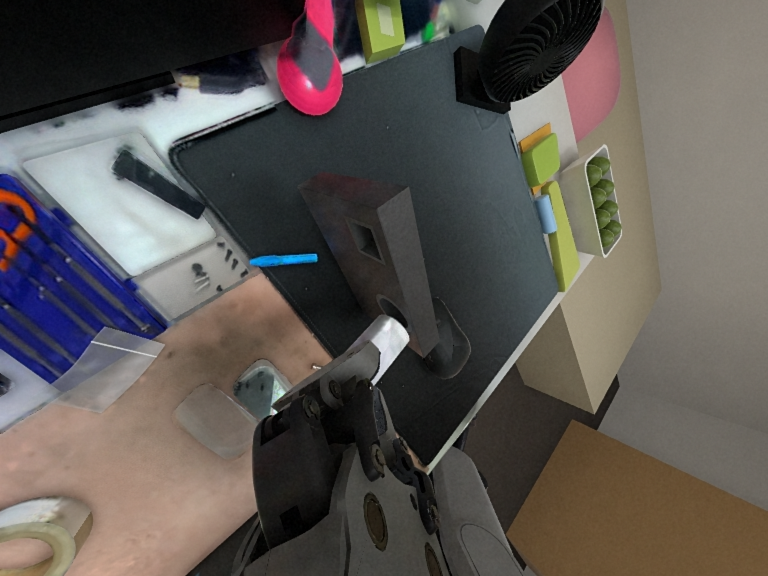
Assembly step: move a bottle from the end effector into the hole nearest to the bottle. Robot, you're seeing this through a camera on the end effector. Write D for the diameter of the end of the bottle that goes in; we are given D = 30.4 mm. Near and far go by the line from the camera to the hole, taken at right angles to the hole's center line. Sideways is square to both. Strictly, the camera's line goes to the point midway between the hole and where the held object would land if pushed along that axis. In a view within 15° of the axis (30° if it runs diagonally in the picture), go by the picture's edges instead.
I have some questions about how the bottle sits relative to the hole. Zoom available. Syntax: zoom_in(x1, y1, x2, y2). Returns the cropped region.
zoom_in(360, 260, 460, 360)
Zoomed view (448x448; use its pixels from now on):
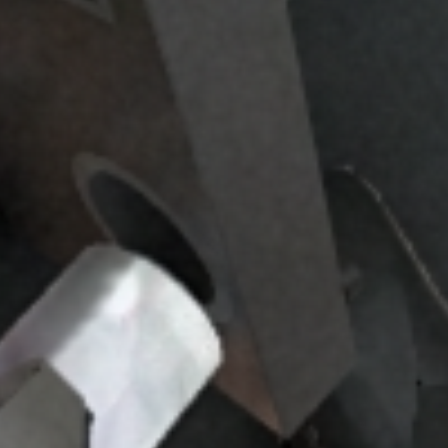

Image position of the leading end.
(156, 298)

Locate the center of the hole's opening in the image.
(149, 239)

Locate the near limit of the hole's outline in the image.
(168, 217)

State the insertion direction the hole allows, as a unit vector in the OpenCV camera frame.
[0.71, -0.62, 0.34]

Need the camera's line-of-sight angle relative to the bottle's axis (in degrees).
66.7°

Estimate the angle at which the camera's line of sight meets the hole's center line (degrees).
72.6°

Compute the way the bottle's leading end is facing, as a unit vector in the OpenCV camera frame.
[0.63, -0.62, 0.47]

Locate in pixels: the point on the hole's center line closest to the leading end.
(123, 263)

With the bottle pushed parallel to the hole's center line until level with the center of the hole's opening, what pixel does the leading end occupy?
(181, 273)

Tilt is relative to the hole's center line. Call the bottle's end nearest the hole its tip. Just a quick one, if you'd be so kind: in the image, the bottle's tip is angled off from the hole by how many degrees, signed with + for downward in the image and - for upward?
-4.5°

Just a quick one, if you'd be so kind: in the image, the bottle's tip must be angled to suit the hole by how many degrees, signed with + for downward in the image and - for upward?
+4.5°

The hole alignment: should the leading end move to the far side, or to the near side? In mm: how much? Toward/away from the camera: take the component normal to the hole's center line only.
Unclear from this view: somewhere between 8.0 mm to the near side and 4.0 mm to the far side. I'd look again from closer, or from another side.

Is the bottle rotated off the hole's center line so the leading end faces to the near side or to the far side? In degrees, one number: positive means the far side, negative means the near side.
7.8

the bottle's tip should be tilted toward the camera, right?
yes
